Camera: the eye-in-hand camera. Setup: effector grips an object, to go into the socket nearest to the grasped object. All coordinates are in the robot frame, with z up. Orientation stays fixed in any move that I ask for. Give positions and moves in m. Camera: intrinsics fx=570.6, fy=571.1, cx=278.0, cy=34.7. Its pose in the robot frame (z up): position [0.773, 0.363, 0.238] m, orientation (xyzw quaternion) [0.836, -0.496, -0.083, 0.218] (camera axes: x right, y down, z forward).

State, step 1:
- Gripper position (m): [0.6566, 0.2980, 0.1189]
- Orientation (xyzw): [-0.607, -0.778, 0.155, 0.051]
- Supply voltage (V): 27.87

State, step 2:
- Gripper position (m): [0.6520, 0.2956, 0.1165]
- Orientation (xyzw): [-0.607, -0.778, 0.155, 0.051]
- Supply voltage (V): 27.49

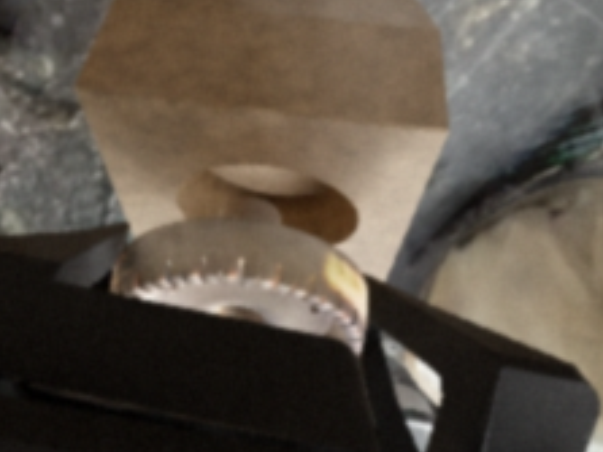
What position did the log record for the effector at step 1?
[0.6566, 0.2980, 0.1189]

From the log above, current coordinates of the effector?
[0.6520, 0.2956, 0.1165]

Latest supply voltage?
27.49 V

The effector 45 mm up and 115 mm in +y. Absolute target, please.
[0.6520, 0.4106, 0.1615]
